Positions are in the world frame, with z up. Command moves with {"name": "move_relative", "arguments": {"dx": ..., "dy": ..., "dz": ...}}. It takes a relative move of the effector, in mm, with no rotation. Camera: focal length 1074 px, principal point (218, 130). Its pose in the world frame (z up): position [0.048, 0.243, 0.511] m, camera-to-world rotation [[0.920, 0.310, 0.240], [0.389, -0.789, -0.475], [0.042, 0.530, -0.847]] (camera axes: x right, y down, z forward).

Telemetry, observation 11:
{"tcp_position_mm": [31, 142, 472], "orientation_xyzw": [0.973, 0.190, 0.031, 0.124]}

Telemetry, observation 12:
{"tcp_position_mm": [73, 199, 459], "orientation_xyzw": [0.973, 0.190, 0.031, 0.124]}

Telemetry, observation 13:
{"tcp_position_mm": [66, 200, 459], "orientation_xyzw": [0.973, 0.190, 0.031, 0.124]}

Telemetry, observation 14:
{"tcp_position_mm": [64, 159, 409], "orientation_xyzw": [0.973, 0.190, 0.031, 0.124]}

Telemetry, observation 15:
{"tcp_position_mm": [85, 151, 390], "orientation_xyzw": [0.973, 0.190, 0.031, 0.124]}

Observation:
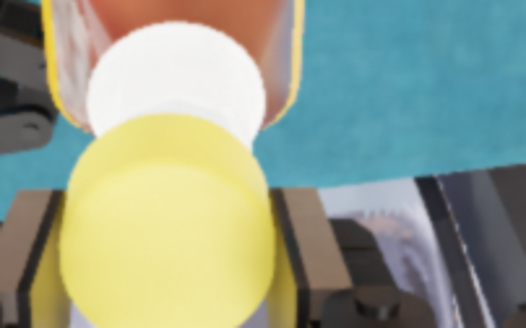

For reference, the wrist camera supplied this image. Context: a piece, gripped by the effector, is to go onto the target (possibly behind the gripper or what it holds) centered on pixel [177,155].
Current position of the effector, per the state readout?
[85, 151, 390]
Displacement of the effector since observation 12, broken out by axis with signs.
[12, -48, -69]
